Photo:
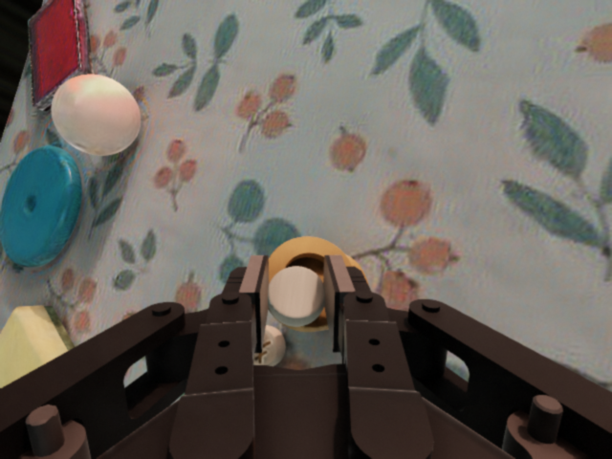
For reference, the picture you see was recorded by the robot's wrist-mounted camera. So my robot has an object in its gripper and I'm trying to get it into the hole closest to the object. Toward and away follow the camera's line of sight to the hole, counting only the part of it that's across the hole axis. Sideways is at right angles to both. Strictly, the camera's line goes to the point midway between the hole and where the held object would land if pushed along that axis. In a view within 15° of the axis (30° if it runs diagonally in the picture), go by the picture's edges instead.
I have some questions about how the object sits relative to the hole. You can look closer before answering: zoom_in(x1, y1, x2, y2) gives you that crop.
zoom_in(210, 220, 380, 390)
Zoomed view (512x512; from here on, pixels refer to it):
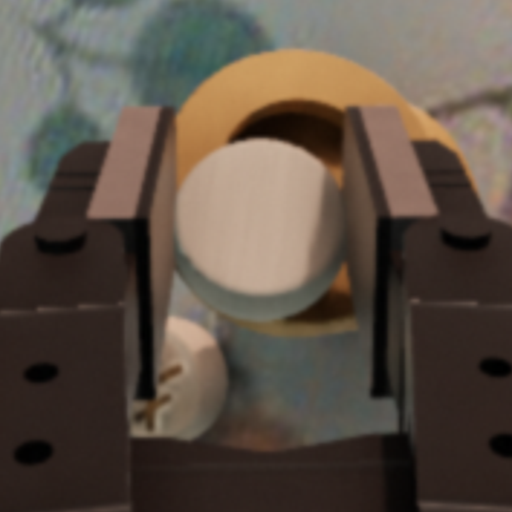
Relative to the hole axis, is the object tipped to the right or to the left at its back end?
left
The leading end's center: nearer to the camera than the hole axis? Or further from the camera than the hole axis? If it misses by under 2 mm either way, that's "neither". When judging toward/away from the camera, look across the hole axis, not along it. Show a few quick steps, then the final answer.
Leading end at [260, 242], hole at [303, 179]
Gap along the axis ≈ 4.5 mm
Pushed straight in, it lands at [256, 250]
Its miss has a component of 84.7 px nearer to the camera
Scale that way ≈ 6.59 px/mm
Offset = 84.7 / 6.59 = 12.9 mm
Final answer: nearer
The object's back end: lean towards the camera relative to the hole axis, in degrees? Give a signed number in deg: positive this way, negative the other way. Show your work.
Leading end at [260, 242]
10 mm back along its center line: [260, 214]
If it were straight, that would be at [270, 225]
The difference has a component of 4.5 px further from the camera
At about 7.29 px/mm, that's 4.5 / 7.29 = 0.6 mm
Its back end leans asin(0.6 / 10) = 3° that way, so its leading end points nearer to the camera
Final answer: -3
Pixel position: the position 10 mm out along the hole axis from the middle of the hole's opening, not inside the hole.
[315, 159]
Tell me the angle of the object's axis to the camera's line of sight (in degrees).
22
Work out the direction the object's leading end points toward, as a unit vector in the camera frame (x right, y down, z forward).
[-0.02, 0.54, 0.84]
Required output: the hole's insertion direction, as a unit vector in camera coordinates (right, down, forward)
[-0.16, 0.40, 0.90]
